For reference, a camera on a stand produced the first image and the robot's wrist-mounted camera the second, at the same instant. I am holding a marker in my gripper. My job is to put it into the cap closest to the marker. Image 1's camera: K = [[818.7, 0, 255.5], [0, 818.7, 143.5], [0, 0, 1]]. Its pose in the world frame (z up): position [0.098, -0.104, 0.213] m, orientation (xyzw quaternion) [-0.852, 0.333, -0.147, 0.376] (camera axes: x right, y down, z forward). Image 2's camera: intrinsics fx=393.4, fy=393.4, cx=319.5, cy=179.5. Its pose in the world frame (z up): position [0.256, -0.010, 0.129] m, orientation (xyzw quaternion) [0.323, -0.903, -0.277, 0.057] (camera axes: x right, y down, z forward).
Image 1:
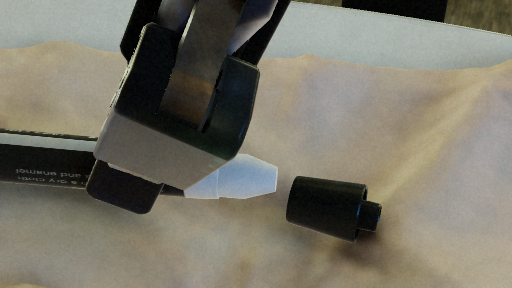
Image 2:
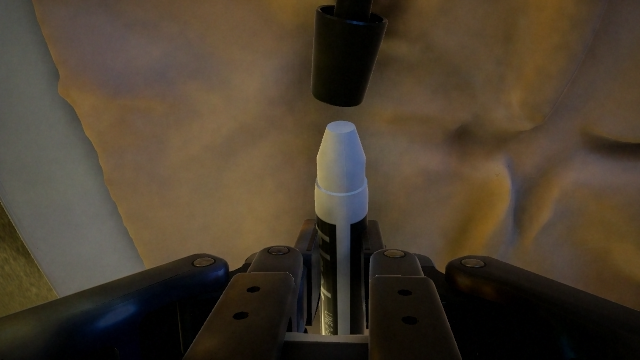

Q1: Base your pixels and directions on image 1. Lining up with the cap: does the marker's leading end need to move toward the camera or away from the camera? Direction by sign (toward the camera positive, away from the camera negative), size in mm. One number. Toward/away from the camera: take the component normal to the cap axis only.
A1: -8.7
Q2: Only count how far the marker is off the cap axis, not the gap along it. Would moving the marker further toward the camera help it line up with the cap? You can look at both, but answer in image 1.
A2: No
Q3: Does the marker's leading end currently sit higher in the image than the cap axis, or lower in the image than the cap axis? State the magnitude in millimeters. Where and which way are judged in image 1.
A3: 5.1 mm higher
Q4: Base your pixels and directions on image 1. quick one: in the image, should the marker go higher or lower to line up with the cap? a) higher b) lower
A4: b
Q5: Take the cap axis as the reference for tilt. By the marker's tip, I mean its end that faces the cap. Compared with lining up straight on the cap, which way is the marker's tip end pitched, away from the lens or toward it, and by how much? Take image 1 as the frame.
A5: Away from the lens, 7.6°
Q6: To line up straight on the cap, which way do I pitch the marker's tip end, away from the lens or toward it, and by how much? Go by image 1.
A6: Toward the lens, 7.6°
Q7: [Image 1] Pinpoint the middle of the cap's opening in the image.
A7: [292, 199]
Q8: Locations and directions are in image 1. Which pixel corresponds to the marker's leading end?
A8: [276, 179]
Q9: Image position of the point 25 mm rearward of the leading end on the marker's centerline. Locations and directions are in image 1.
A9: [199, 172]
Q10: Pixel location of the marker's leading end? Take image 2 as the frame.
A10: [340, 126]
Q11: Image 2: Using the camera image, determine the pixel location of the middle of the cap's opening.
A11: [337, 95]
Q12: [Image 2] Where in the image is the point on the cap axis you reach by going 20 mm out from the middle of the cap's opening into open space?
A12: [326, 154]
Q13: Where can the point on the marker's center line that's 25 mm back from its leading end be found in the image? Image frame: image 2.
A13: [341, 199]
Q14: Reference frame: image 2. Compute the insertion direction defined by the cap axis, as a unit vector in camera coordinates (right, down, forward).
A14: [0.15, -0.82, -0.55]
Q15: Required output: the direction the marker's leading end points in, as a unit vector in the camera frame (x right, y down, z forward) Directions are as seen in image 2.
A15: [-0.04, -0.84, -0.54]
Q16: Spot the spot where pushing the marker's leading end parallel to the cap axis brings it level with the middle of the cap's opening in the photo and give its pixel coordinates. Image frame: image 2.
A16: [343, 110]
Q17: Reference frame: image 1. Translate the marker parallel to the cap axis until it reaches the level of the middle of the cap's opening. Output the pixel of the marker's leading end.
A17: [291, 182]
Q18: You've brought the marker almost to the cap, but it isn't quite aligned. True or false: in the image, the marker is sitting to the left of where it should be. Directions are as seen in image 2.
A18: False
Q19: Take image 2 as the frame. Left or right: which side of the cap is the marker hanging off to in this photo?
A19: right
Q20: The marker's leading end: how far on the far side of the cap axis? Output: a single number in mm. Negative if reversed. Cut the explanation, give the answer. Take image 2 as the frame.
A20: -9.8
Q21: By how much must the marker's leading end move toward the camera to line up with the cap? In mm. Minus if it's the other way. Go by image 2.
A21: -9.8
